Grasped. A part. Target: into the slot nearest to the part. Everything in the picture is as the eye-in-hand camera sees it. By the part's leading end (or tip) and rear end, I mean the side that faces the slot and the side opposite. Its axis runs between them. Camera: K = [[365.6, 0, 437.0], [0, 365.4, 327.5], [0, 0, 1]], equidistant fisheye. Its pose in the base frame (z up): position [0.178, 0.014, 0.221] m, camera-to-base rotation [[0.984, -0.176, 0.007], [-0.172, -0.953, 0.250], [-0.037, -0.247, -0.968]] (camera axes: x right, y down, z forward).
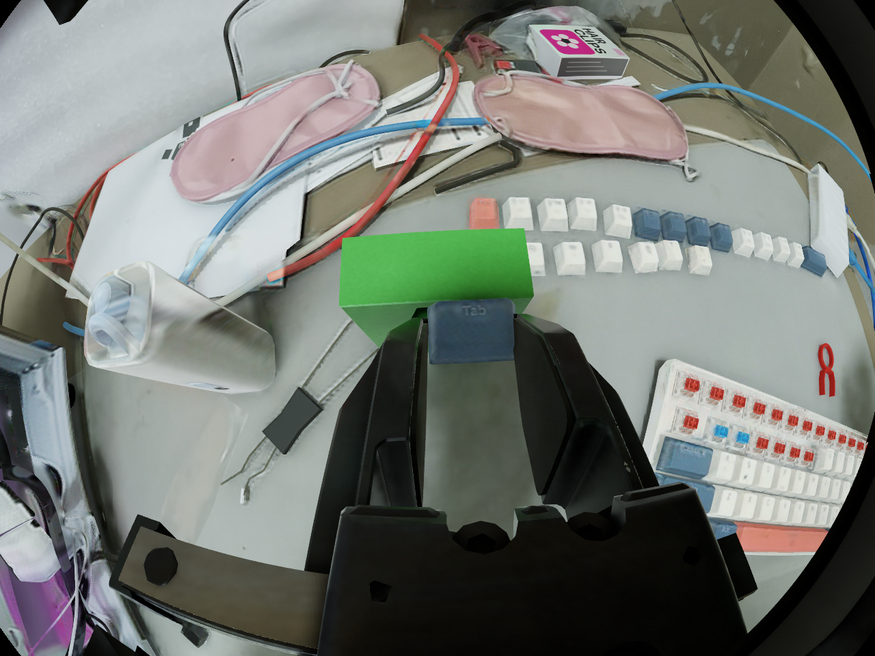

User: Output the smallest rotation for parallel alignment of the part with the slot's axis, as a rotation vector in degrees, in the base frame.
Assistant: [-4, 0, 0]
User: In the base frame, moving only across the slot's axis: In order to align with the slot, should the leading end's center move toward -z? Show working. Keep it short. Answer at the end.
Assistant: Move to the right ≈ -5.8 mm, along [0.99, -0.13, 0.05]
Move away from the viewer ≈ 13.5 mm, along [0.05, -0.01, -1.00]
z: -5.8 × 0.05 + 13.5 × -1.0 = -13.8 mm
So: Yes
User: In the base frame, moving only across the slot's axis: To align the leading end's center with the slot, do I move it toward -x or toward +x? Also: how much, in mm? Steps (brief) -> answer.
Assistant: Move to the right ≈ -5.8 mm, along [0.99, -0.13, 0.05]
Move away from the viewer ≈ 13.5 mm, along [0.05, -0.01, -1.00]
x: -5.8 × 0.99 + 13.5 × 0.05 = -5.1 mm
So: -x, 5.1 mm
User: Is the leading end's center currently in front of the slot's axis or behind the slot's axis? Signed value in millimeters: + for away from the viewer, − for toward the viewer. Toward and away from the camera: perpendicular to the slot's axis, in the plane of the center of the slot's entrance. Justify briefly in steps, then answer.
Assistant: Leading end at [472, 300], slot at [454, 311]
Gap along the axis ≈ 1.1 mm
Pushed straight in, it lands at [472, 297]
Its miss has a component of 12.9 px toward the viewer
Scale that way ≈ 0.96 px/mm
Offset = 12.9 / 0.96 = 13.4 mm
So: -13.4
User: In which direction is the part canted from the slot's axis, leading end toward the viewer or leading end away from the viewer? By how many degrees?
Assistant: Toward, 4°
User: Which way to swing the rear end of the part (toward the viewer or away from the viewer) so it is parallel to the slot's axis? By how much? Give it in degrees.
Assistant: Toward, 4°
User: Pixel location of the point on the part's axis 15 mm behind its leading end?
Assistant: [475, 350]
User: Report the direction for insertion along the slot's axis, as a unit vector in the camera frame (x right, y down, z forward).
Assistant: [-0.04, -0.97, 0.25]
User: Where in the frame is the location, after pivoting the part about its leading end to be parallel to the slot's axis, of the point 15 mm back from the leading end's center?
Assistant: [475, 349]
